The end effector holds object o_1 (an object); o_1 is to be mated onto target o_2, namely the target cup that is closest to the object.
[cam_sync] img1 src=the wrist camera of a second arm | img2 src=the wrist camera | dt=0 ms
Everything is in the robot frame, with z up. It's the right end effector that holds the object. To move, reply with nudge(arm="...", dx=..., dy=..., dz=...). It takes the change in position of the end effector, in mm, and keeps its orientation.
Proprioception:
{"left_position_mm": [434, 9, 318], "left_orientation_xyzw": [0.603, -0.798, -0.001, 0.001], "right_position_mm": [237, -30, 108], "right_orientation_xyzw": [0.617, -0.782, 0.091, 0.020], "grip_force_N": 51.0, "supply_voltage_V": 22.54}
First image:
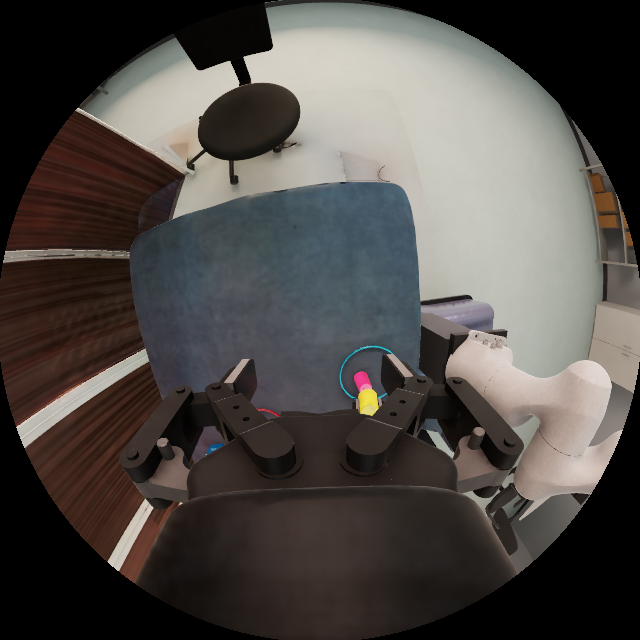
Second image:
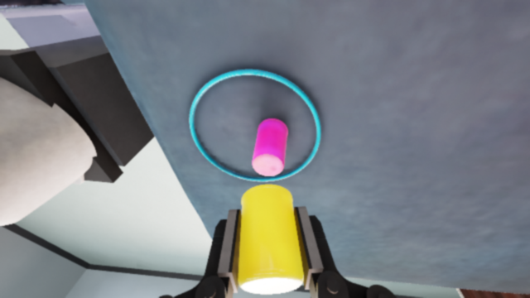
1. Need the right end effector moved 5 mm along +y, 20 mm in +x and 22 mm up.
nudge(arm="right", dx=20, dy=5, dz=22)
